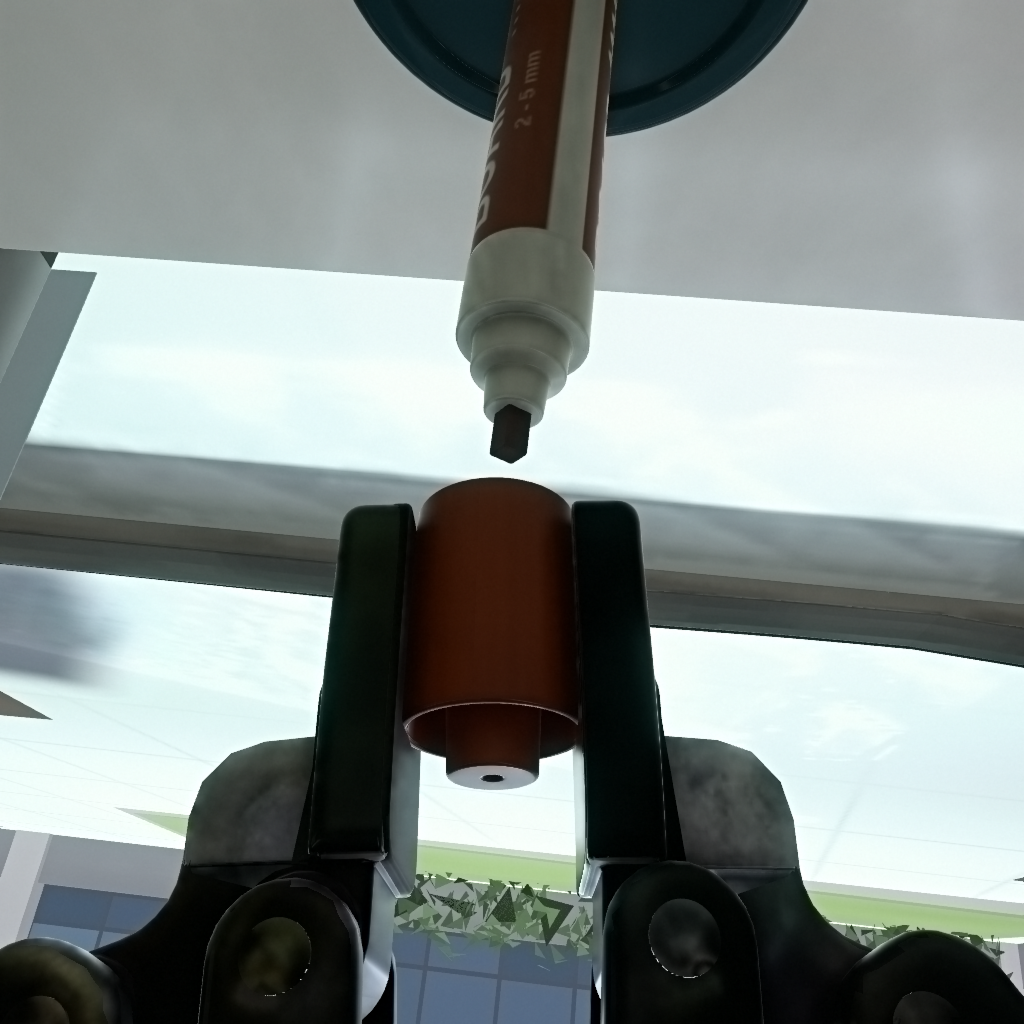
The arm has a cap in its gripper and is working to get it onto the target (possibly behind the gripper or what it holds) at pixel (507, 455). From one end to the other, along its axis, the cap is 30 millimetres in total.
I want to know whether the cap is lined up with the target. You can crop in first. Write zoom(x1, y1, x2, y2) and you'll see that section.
zoom(290, 410, 750, 870)
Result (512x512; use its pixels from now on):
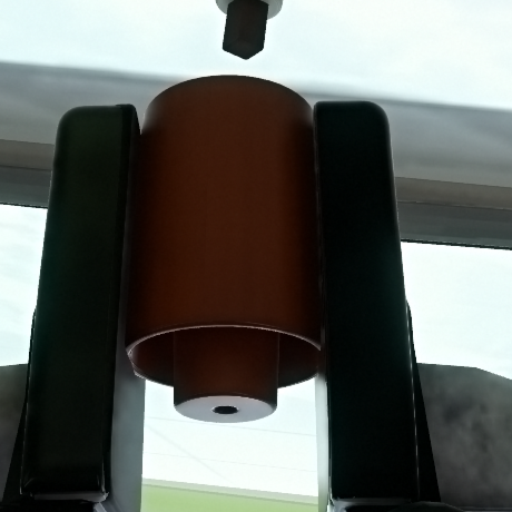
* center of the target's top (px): (242,50)
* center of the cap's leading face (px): (229,122)
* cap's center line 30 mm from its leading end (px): (225,407)
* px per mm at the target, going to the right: 9.0
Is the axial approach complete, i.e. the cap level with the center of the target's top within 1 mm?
no
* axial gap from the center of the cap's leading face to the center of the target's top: 9.8 mm
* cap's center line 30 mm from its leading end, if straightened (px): (192,412)
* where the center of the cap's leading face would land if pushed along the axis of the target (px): (240,43)
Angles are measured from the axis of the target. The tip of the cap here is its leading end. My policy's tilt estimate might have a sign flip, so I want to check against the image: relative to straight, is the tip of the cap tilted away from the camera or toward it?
The tip is tilted away from the camera.
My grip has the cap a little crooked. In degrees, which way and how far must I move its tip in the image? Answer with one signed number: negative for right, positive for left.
-5.5°
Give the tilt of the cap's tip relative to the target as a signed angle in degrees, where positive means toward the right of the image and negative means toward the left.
-5.5°
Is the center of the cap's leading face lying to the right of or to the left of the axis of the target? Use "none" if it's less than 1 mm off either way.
none
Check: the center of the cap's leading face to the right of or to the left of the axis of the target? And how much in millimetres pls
left, 0.4 mm
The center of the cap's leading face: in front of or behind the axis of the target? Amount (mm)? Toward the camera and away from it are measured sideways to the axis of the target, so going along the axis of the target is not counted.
in front, 1.5 mm
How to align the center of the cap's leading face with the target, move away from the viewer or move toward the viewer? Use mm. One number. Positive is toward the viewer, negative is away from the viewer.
-1.5
